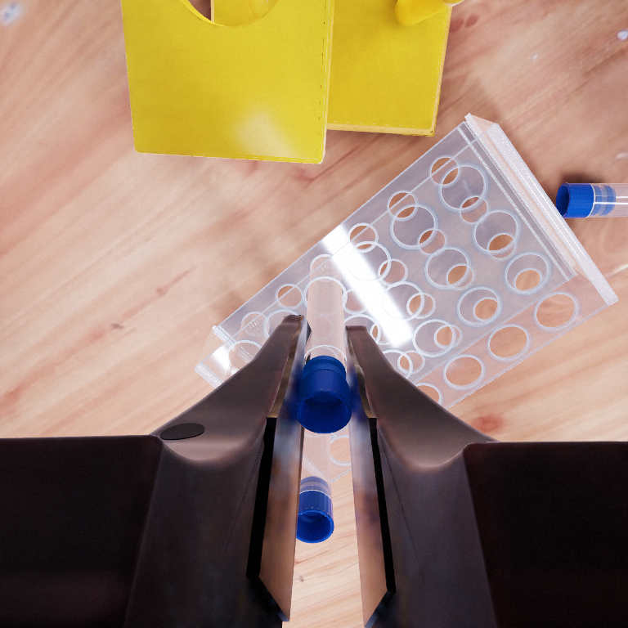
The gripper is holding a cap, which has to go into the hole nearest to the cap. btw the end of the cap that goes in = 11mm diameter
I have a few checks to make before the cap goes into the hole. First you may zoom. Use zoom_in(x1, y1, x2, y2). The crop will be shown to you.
zoom_in(260, 310, 370, 420)
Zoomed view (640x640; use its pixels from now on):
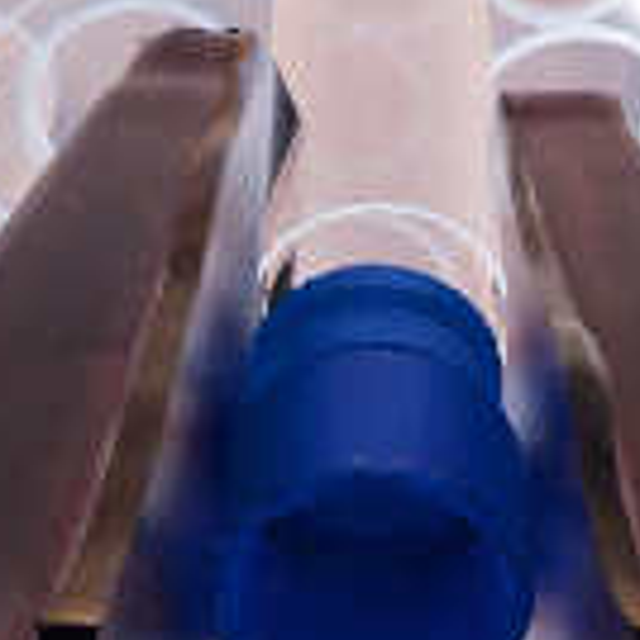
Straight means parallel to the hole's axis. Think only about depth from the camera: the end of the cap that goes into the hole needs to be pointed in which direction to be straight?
Away from the camera
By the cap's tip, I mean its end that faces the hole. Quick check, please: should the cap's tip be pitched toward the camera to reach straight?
No
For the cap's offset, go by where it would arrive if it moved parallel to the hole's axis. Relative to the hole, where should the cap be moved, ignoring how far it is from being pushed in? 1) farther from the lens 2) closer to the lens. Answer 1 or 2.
1
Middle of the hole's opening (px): (378, 320)
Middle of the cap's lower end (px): (375, 347)
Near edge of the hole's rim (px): (380, 210)
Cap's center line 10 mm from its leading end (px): (372, 491)
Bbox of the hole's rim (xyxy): [253, 211, 503, 424]
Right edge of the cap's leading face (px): (500, 350)
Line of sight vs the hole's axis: 31 degrees
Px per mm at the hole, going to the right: 22.2
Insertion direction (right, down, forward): [0.03, -0.44, 0.90]
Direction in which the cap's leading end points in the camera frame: [0.03, -0.50, 0.86]
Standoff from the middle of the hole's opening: 3 mm
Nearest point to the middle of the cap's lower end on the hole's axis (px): (378, 359)
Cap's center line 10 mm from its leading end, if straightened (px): (372, 476)
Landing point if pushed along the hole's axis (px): (376, 308)
